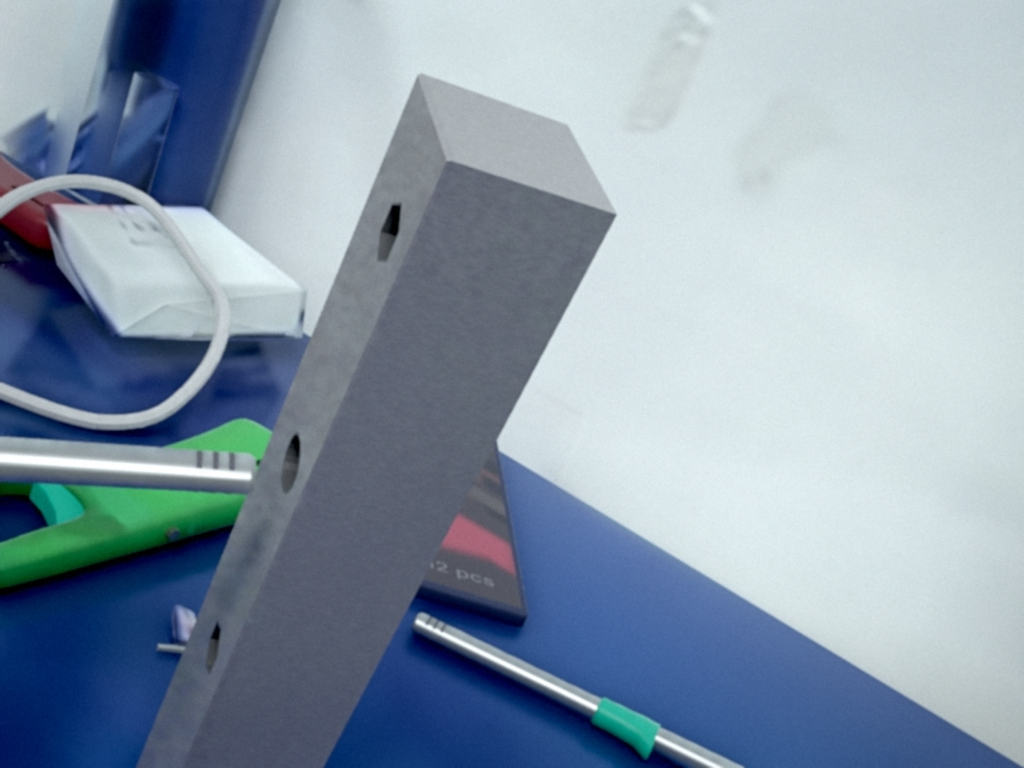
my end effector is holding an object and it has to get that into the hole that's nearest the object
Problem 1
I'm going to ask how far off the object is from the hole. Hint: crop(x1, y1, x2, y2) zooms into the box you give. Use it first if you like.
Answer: crop(20, 340, 340, 660)
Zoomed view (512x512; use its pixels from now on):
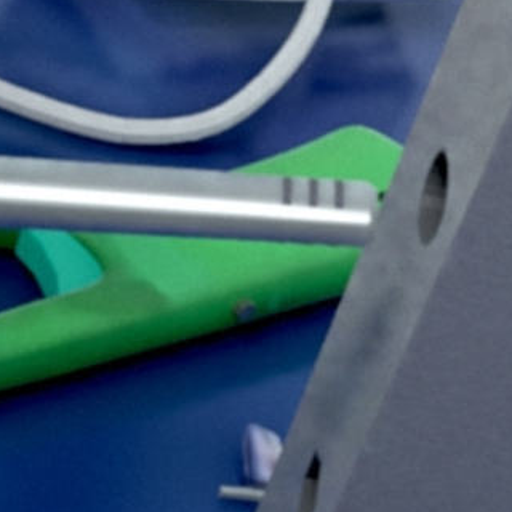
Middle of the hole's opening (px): (433, 197)
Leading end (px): (375, 216)
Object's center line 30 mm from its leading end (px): (73, 203)
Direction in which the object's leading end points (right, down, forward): [0.94, 0.07, 0.35]
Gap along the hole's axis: 0.0061 m

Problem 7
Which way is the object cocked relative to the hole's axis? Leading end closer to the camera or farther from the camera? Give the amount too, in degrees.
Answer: Closer, 4°

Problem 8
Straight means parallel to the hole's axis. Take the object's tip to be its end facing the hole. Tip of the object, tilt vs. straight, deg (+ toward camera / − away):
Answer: 4°

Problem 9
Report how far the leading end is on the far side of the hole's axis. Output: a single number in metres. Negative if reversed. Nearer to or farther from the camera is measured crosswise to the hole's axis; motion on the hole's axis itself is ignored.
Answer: -0.0016

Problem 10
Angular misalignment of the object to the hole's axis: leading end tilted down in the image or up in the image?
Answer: Up

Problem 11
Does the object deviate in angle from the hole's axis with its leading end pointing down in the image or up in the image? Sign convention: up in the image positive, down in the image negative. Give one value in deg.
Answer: 9
